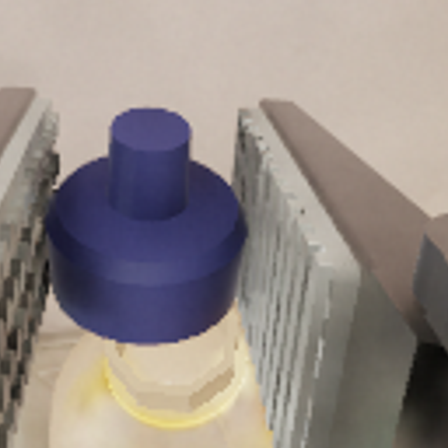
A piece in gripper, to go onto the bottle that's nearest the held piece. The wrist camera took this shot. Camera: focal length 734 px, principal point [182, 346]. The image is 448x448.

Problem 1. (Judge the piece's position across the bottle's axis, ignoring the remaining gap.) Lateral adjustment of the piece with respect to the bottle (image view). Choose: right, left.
Right
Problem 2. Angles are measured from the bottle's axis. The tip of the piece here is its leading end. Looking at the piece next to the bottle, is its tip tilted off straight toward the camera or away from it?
Its tip is tilted off toward the camera.
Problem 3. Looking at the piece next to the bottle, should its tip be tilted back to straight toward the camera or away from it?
Its tip should be tilted back away from the camera.
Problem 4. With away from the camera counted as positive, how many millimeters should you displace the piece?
-3.5 mm
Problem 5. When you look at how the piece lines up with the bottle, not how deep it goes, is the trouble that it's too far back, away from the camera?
Yes
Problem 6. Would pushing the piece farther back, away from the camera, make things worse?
Yes
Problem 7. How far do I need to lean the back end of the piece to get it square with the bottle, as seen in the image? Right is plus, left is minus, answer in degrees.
-8.8°
